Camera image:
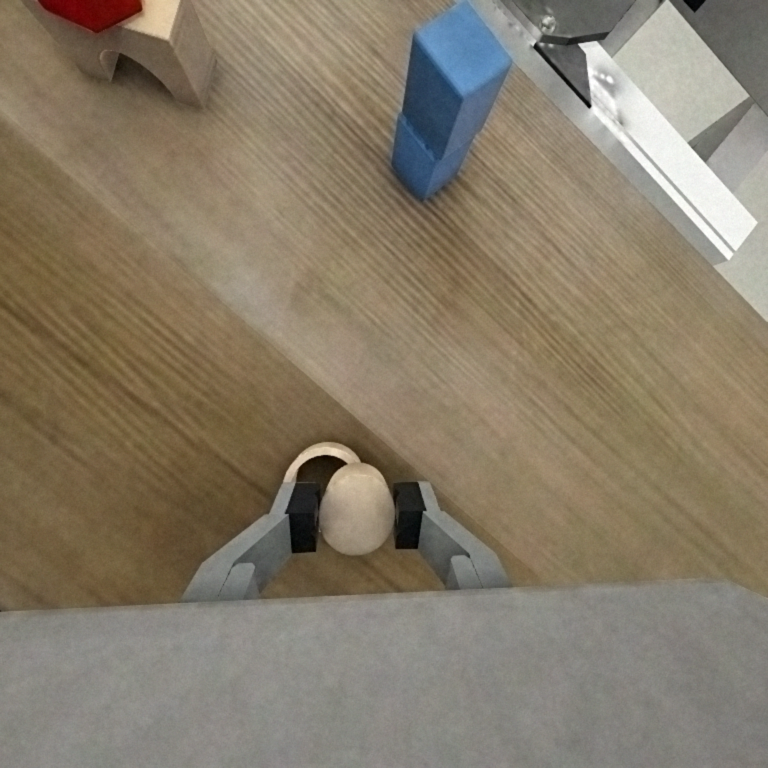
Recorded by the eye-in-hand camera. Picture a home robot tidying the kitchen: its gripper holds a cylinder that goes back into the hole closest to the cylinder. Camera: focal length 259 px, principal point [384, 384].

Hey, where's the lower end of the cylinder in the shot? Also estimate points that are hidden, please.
[357, 493]
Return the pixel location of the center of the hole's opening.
[324, 489]
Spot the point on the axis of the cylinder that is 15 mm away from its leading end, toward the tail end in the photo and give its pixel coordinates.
[357, 503]
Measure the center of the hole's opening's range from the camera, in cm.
13.9 cm
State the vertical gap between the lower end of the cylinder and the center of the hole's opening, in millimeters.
2 mm
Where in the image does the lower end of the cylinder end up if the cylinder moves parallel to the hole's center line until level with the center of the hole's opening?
[357, 491]
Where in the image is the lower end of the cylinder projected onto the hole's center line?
[323, 491]
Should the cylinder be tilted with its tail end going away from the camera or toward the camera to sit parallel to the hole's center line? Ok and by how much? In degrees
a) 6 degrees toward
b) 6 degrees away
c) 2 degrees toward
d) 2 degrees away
b
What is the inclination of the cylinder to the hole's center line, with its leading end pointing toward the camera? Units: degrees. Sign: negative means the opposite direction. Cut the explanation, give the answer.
-6
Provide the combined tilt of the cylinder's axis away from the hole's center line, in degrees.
6 degrees
